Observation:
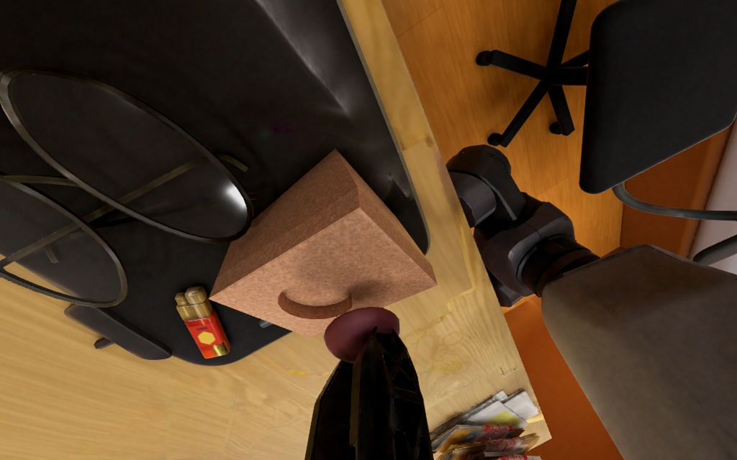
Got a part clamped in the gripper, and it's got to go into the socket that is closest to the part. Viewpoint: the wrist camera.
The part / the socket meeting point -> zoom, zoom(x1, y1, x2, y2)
zoom(180, 140, 450, 410)
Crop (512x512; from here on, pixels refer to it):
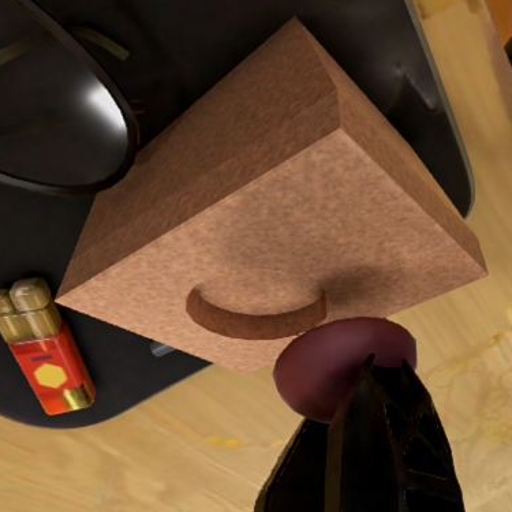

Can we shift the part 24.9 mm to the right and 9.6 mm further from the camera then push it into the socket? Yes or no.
No. That move goes the wrong way. Swing the part's tail end 7° to the left and 5° further from the camera, pivoting on its leading end. Shift the part 24.9 mm to the left and 9.6 mm further from the camera. Then push it straight in.

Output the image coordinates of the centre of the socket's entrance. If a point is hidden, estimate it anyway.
(259, 308)

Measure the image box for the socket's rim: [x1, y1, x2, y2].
[185, 268, 330, 340]

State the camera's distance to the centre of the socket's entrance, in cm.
15.9 cm

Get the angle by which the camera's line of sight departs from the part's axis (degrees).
63°

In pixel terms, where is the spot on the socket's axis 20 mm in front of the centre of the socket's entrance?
(255, 372)

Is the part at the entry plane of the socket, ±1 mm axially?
no

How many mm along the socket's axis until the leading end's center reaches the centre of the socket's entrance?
20.0 mm

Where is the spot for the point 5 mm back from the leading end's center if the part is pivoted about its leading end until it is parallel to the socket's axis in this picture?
(345, 372)

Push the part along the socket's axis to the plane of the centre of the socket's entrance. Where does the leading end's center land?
(340, 290)
